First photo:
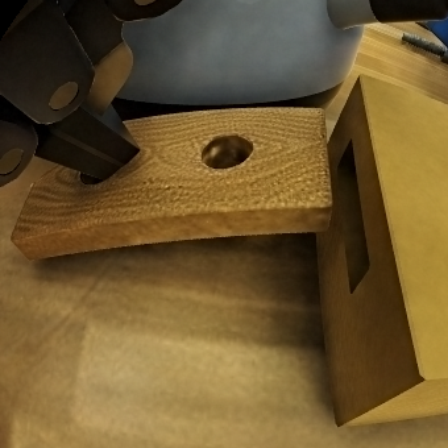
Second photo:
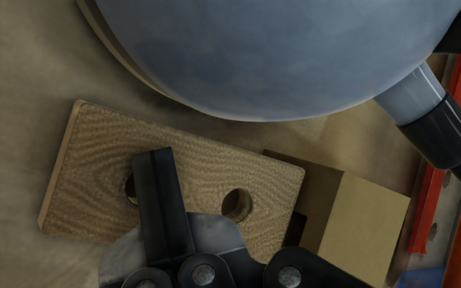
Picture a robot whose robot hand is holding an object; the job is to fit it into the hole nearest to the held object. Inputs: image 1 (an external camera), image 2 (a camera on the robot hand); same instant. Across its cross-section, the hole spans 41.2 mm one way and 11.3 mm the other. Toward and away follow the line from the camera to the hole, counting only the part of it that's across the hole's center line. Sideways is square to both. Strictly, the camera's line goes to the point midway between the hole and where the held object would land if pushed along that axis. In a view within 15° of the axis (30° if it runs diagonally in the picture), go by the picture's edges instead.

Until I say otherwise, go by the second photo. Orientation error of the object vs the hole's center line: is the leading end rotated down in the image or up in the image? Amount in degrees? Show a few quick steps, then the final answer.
Leading end at (283, 214)
50 mm back along its center line: (175, 190)
If it were straight, that would be at (191, 192)
The difference has a component of 1.1 px up in the image
At about 3.01 px/mm, that's 1.1 / 3.01 = 0.4 mm
Its back end leans asin(0.4 / 50) = 0° that way
Answer: 0°
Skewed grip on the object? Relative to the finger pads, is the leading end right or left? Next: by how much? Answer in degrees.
right, 52°
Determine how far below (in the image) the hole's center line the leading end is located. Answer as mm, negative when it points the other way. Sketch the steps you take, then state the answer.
Leading end at (283, 214), hole at (281, 260)
Gap along the axis ≈ 4.3 mm
Pushed straight in, it lands at (290, 215)
Its miss has a component of 46.0 px up in the image
Scale that way ≈ 2.5 px/mm
Offset = 46.0 / 2.5 = 18.4 mm
Answer: -18.4
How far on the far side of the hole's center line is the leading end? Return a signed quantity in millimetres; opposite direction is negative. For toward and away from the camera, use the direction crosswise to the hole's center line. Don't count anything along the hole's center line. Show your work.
The second photo: leading end at (283, 214), hole at (281, 260)
The first photo: leading end at (326, 162), hole at (349, 206)
Let g be the gap along the axis, d the offset away from the second photo's camera, and s the offset downward in the second photo
s ≈ -18.5 mm
In the second photo it looks 0.4 mm out along the axis: 0.6 g + 0.8 d + 0.07 s = 0.4
In the first photo it looks 8.7 mm out along the axis: 0.95 g + 0.17 d - 0.26 s = 8.7
Solving: g = 4.3 mm, d = -1.1 mm
Answer: -1.1
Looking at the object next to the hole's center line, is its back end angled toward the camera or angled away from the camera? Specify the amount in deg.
away, 11°
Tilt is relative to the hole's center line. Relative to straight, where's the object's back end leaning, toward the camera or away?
It's leaning away from the camera.
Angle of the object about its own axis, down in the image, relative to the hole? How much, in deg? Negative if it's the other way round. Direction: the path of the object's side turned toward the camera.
2
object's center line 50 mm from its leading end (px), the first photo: (147, 173)
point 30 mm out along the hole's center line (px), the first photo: (220, 189)
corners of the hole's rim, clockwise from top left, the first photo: (351, 136), (370, 267), (350, 295), (337, 167)
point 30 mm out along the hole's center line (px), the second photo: (230, 255)
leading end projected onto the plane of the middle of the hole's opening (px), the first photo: (340, 165)
